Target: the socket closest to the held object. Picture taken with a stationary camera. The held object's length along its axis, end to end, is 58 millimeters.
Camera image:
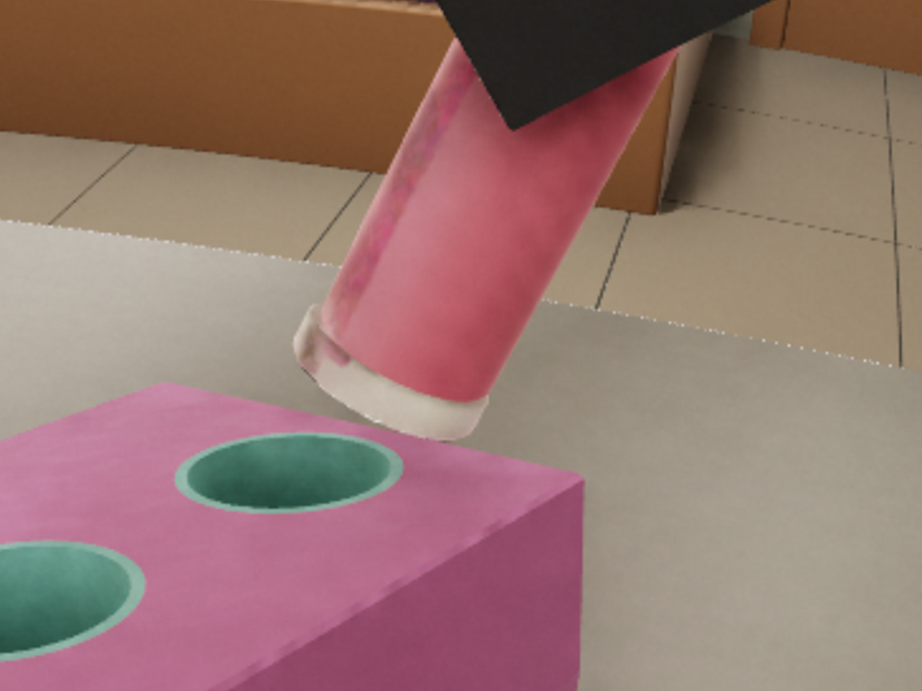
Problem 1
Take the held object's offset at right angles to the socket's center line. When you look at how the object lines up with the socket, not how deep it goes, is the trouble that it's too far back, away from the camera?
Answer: No
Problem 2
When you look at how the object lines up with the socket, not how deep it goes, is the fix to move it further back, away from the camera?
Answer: Yes
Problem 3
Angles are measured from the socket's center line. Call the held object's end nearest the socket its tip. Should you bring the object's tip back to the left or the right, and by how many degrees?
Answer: The right, 27°
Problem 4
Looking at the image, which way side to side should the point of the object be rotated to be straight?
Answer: Right
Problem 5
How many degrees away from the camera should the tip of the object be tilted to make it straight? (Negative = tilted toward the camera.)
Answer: -7°
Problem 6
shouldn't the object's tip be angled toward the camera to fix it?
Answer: yes
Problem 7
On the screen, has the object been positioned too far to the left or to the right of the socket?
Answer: It has been positioned too far to the right.
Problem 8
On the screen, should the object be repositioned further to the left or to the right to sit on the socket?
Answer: It should be repositioned further to the left.
